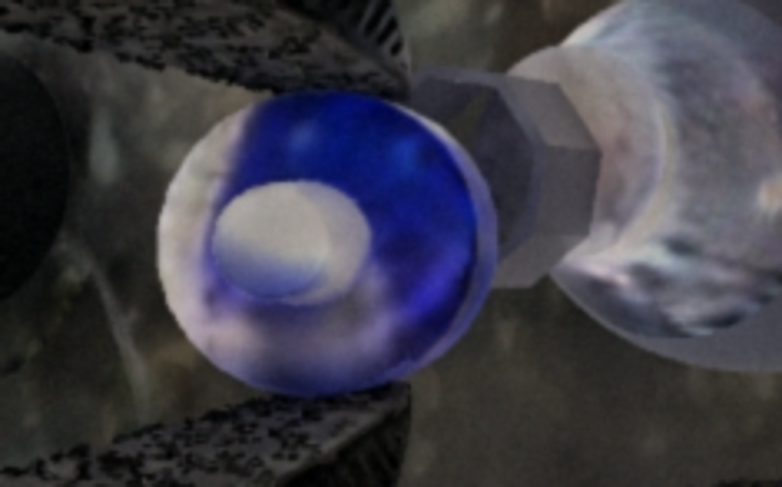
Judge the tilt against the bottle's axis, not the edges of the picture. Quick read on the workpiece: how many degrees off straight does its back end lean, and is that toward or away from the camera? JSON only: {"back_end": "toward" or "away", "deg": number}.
{"back_end": "toward", "deg": 23}

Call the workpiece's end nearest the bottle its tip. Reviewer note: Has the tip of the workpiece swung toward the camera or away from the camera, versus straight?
The tip has swung 23° away from the camera.

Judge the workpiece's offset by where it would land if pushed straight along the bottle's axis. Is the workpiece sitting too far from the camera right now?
Yes

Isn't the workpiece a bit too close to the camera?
No

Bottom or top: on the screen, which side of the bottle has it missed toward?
bottom

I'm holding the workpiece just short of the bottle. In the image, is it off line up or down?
down
